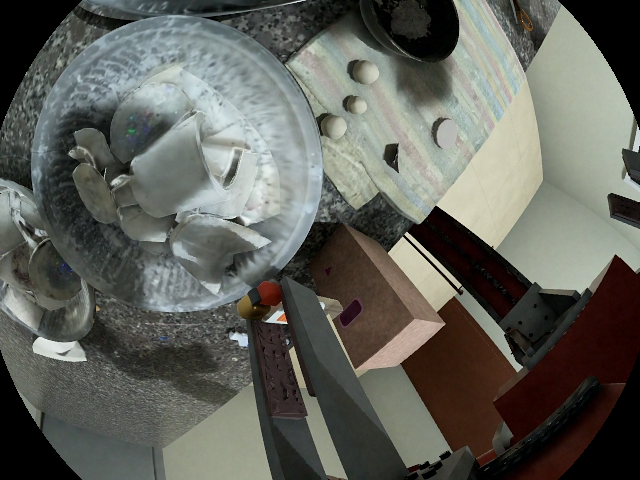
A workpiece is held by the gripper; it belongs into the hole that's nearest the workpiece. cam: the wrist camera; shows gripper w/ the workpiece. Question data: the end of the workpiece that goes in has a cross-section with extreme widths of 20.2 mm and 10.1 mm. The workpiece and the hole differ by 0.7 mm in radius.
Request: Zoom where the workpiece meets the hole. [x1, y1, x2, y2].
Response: [220, 230, 390, 400]
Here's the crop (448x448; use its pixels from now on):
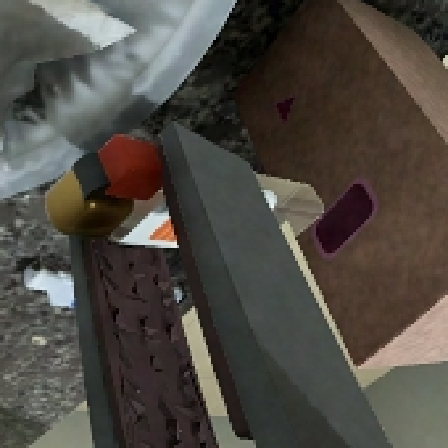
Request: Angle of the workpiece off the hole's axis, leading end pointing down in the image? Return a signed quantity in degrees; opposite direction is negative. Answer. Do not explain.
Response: -1.8
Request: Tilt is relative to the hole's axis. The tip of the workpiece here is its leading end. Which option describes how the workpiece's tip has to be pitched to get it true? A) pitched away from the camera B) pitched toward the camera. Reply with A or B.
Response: B
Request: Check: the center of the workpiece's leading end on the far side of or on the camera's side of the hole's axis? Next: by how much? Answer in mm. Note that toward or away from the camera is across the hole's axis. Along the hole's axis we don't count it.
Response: 0 mm
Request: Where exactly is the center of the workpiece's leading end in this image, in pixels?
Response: (293, 219)
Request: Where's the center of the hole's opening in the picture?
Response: (343, 219)
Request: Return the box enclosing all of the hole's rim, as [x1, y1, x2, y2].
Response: [312, 178, 377, 258]
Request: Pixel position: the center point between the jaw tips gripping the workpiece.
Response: (158, 198)
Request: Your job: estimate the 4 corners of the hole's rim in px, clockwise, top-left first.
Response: (359, 178), (377, 209), (327, 258), (312, 227)
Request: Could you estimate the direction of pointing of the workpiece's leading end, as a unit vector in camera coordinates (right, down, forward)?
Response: [0.54, 0.32, 0.78]
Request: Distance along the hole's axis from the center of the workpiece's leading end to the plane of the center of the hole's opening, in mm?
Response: 19 mm
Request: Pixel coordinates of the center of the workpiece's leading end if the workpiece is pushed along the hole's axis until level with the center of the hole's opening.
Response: (342, 228)
